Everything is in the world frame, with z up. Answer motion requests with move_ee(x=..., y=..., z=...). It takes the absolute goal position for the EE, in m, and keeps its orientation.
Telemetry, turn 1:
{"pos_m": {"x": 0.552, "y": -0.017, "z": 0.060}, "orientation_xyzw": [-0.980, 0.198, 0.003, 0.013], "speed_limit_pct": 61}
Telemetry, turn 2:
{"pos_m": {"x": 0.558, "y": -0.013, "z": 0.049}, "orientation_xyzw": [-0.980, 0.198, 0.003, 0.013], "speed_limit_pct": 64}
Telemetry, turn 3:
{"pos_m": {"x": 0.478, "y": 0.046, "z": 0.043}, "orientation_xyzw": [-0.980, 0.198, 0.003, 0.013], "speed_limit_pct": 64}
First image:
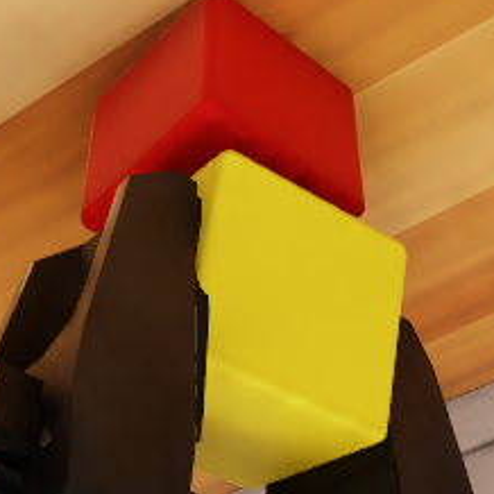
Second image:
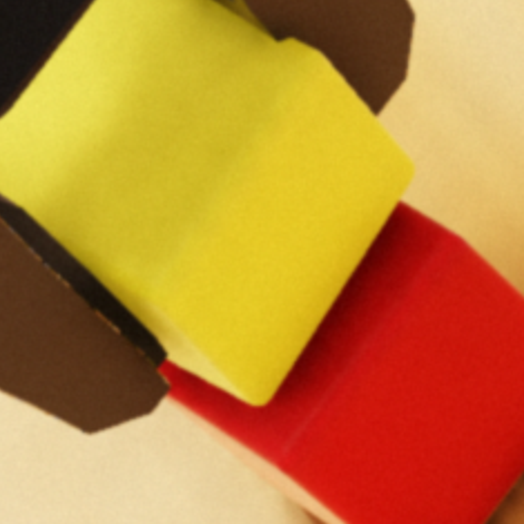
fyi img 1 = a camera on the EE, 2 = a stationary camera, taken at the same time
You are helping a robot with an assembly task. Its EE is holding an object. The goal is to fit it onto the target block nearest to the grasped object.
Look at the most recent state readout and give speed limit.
64%

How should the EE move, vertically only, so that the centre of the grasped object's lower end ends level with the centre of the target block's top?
move_ee(x=0.478, y=0.046, z=0.037)

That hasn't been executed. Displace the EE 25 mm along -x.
move_ee(x=0.453, y=0.046, z=0.043)
